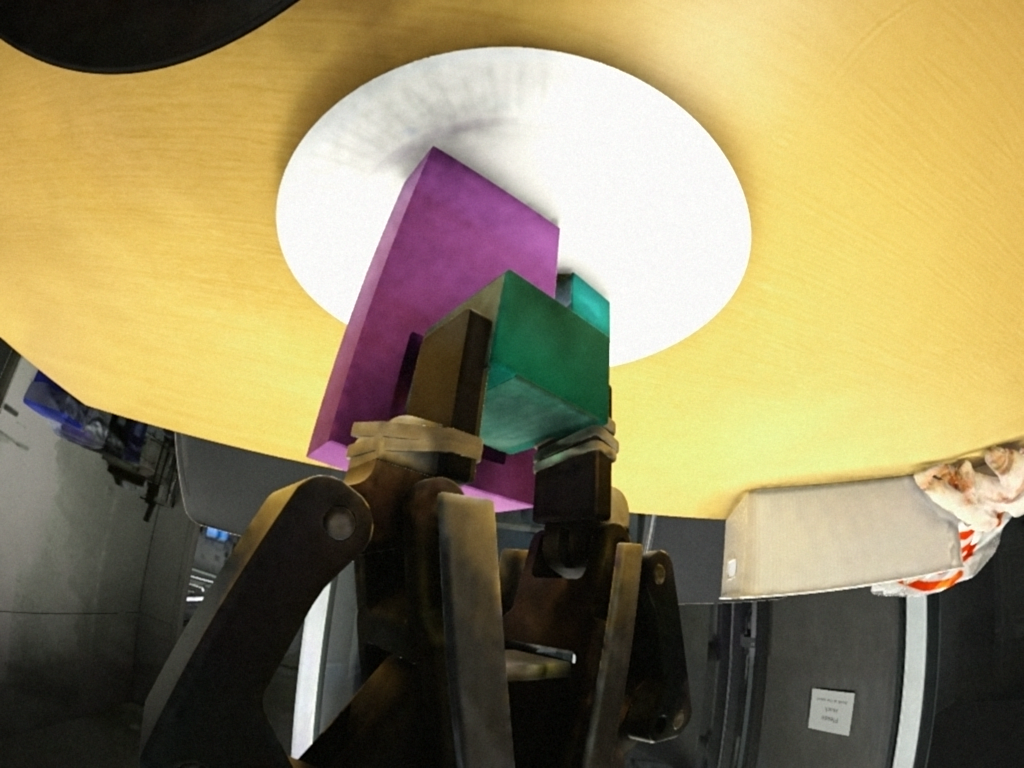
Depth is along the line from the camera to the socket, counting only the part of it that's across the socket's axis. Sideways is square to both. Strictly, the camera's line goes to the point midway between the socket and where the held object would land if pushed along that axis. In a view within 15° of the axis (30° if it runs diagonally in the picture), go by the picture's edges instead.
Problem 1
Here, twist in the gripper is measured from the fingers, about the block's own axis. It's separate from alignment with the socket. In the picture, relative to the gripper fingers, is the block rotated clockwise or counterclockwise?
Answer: It's rotated clockwise.
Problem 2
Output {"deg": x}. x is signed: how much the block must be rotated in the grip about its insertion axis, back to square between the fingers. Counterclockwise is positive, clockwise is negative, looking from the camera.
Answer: {"deg": 3}
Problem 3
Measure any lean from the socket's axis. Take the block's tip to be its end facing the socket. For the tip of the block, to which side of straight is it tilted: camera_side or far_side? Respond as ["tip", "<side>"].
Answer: ["tip", "camera_side"]
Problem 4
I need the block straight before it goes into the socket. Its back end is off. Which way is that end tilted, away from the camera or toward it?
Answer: Away from the camera.
